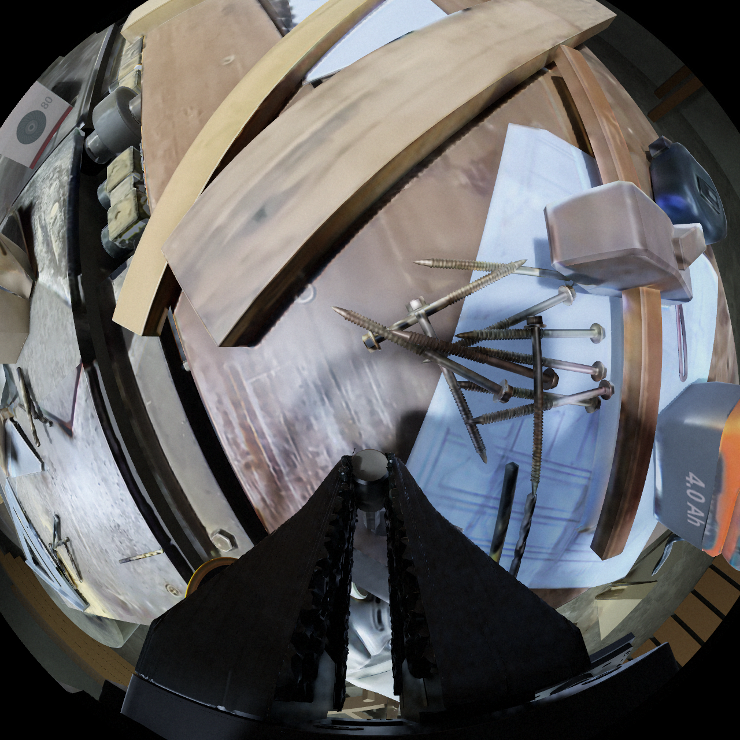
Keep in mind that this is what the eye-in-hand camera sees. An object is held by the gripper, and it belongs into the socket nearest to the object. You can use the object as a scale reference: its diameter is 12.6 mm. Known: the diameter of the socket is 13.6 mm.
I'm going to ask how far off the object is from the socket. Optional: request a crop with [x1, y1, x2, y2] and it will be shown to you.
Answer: [300, 430, 450, 580]
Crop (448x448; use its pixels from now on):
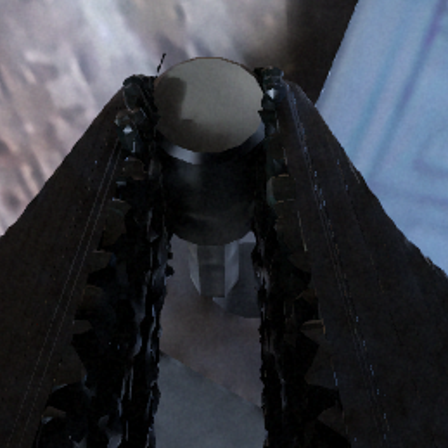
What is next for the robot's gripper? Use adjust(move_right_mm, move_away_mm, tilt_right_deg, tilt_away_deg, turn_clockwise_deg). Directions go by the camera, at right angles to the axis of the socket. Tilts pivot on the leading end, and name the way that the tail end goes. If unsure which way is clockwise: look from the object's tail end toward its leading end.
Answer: adjust(5.5, 2.1, 0, 12, 0)
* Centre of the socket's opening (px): [254, 279]
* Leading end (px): [214, 280]
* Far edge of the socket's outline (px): [254, 241]
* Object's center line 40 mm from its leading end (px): [208, 139]
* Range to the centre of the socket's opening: 13.4 cm
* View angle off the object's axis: 21°
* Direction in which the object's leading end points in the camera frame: [0.02, 0.77, 0.64]
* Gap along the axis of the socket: 0.27 cm
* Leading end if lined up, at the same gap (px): [254, 268]
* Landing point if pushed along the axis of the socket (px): [214, 290]
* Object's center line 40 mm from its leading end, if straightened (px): [212, 76]
